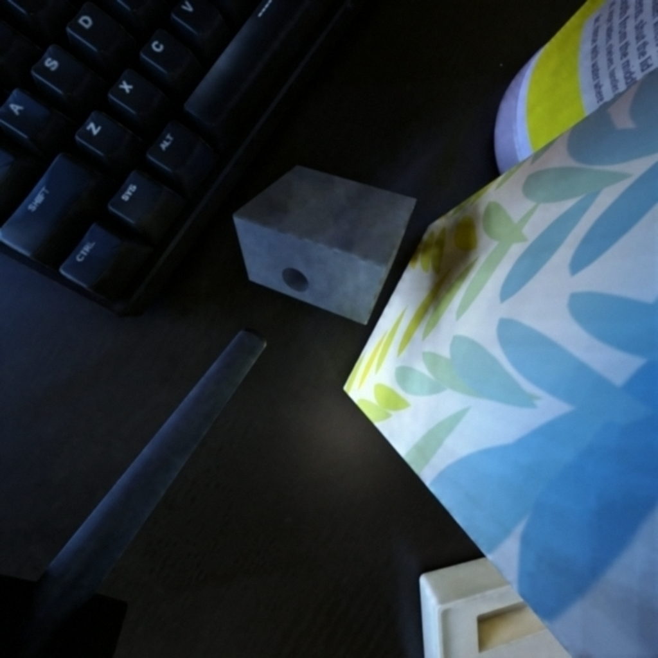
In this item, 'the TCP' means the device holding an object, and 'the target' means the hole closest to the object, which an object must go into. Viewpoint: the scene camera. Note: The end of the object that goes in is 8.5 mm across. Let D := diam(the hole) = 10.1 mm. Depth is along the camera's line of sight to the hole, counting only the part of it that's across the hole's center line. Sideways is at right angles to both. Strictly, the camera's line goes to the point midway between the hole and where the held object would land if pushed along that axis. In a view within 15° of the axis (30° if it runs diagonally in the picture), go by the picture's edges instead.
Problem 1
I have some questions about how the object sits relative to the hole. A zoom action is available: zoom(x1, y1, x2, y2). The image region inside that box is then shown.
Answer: zoom(150, 200, 360, 410)
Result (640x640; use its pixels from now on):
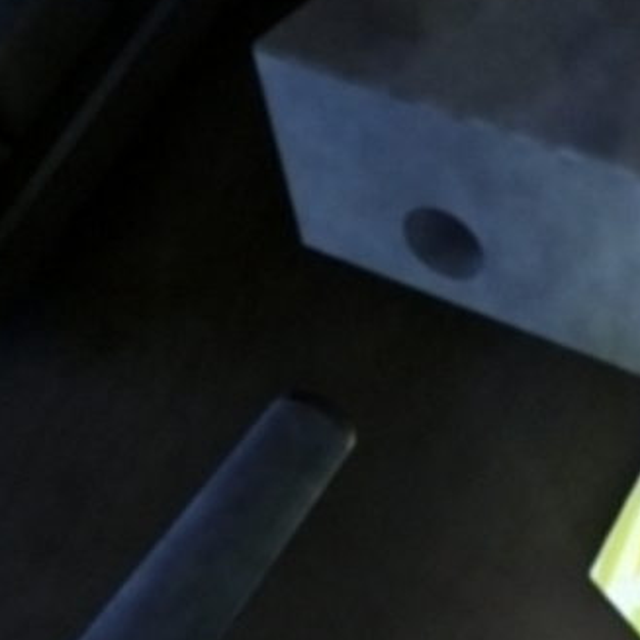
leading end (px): [330, 402]
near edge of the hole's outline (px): [461, 221]
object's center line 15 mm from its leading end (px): [238, 524]
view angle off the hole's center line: 51 degrees
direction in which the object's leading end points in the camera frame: [0.36, -0.71, 0.61]
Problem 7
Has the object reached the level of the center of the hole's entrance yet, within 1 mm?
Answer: no
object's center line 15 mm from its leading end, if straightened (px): [236, 527]
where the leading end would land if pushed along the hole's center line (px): [430, 270]
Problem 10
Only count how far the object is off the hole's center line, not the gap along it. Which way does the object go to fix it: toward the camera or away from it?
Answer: Toward the camera, 5.1 mm.
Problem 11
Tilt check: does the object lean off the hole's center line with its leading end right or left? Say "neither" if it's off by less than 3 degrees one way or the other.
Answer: neither
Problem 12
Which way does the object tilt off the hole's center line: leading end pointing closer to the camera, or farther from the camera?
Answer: farther
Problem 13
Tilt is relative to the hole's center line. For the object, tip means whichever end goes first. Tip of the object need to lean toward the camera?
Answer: Yes
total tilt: 4 degrees
